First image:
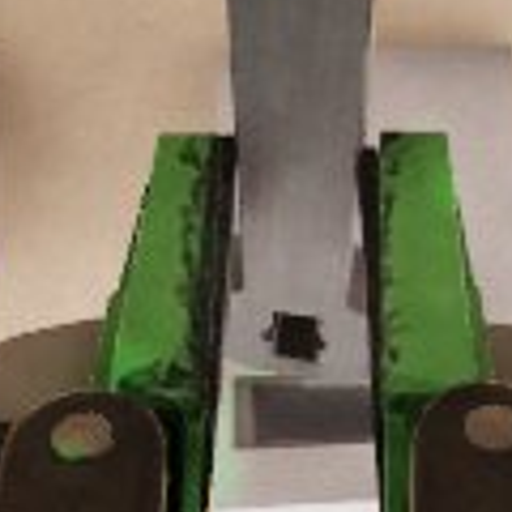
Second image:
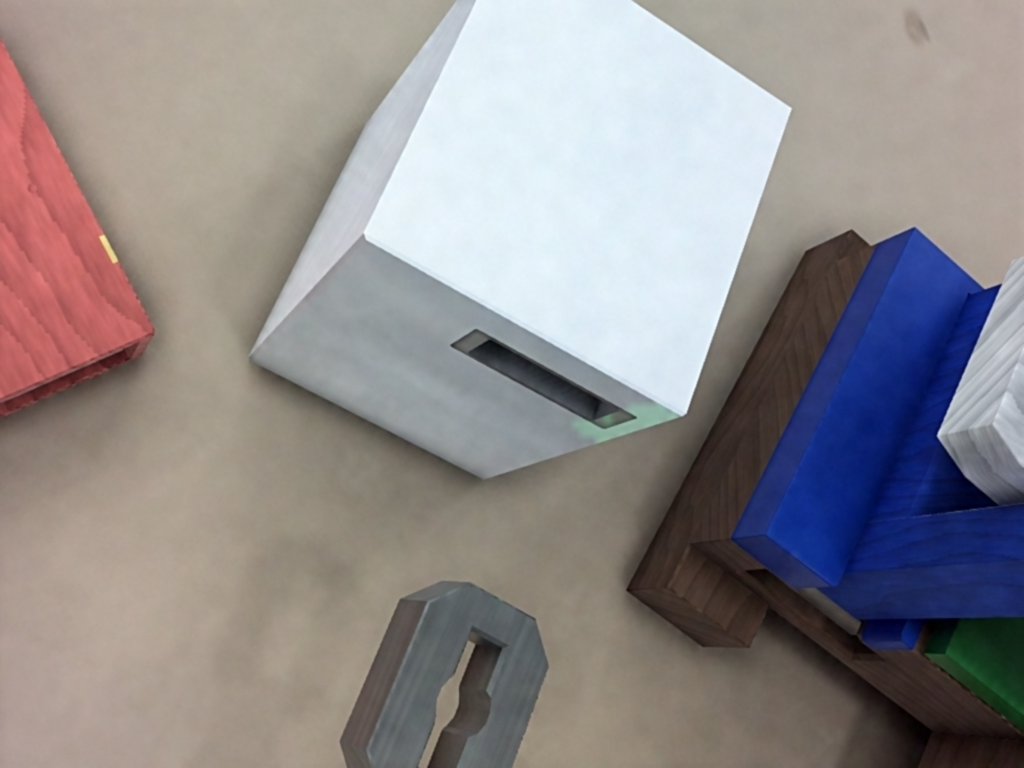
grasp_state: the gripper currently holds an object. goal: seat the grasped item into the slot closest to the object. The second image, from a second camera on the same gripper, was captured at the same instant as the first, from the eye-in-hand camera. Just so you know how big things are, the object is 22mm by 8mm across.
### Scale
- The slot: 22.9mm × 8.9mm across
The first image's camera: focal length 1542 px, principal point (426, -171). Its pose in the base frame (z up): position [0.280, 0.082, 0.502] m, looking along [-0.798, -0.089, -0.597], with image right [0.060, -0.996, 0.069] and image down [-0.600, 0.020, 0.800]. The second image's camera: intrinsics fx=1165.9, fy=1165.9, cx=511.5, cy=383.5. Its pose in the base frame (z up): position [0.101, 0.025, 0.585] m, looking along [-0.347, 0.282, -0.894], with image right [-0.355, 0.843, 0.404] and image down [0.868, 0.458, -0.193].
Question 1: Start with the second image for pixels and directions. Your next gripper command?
Turn the object 12 degrees anticlockwise, as seen from its rear end. Shift the object 4.2 mm to the left. Then guide it straight in.
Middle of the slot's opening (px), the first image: (325, 408)
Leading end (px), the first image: (299, 346)
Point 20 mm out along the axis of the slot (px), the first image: (327, 365)
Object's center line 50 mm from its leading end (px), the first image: (302, 201)
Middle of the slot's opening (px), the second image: (543, 381)
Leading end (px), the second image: (488, 599)
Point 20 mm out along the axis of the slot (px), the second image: (495, 502)
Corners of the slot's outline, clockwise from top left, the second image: (467, 352), (489, 339), (620, 410), (592, 420)
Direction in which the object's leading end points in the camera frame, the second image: [0.36, -0.86, 0.37]
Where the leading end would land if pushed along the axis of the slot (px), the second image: (569, 391)
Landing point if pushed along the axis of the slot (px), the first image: (300, 419)

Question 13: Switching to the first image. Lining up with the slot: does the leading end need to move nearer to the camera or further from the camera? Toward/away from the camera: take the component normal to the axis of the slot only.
Further

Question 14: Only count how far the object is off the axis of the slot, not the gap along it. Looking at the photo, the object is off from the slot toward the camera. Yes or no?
Yes
